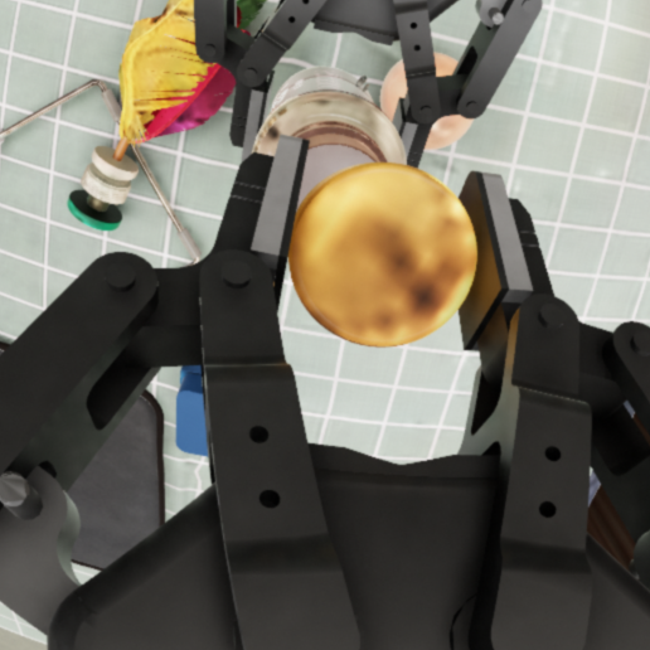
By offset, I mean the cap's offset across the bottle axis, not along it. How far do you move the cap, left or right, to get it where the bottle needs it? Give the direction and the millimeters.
8.6 mm left
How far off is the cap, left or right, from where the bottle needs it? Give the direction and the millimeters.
8.6 mm right
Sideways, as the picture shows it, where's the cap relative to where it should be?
Too far right
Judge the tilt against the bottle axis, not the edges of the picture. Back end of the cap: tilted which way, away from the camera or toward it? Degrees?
Toward the camera, 14°
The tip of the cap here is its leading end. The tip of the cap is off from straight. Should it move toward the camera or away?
toward
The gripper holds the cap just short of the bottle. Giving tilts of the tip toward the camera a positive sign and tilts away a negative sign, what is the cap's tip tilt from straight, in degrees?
-14°
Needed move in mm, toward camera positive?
2.2 mm
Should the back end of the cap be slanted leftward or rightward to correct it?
It should be slanted leftward.
